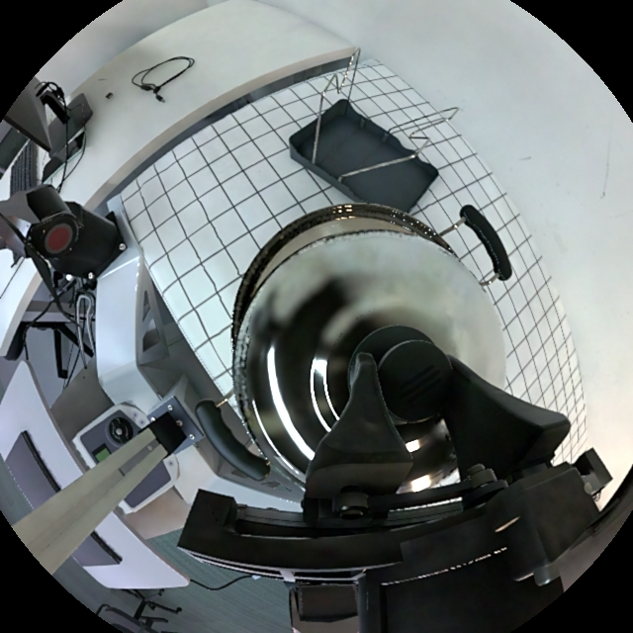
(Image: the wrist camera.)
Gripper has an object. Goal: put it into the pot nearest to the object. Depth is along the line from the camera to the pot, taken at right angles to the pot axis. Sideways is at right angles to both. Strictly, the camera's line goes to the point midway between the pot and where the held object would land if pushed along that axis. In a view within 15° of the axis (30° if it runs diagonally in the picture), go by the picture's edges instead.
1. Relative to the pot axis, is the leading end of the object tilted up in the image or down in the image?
down
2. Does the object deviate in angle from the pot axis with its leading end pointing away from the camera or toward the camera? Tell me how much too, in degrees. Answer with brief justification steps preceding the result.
Leading end at (380, 370)
50 mm back along its center line: (401, 377)
If it were straight, that would be at (408, 386)
The difference has a component of 9.6 px toward the camera
At about 1.64 px/mm, that's 9.6 / 1.64 = 5.9 mm
Its back end leans asin(5.9 / 50) = 7° that way, so its leading end points away from the camera
Answer: away, 7°
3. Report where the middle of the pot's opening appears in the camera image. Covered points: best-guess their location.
(372, 334)
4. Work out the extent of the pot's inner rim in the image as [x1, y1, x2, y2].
[234, 205, 478, 457]
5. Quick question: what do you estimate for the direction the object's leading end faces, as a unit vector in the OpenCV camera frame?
[0.02, 0.13, 0.99]
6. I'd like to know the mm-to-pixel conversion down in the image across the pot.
1.2
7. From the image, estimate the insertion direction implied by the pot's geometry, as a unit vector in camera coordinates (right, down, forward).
[-0.06, 0.02, 1.00]
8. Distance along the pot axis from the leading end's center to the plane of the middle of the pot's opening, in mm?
Unclear from this far: about 15 to 37 mm. A closer look would help.
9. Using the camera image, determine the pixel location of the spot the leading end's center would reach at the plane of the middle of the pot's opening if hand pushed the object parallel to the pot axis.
(370, 364)
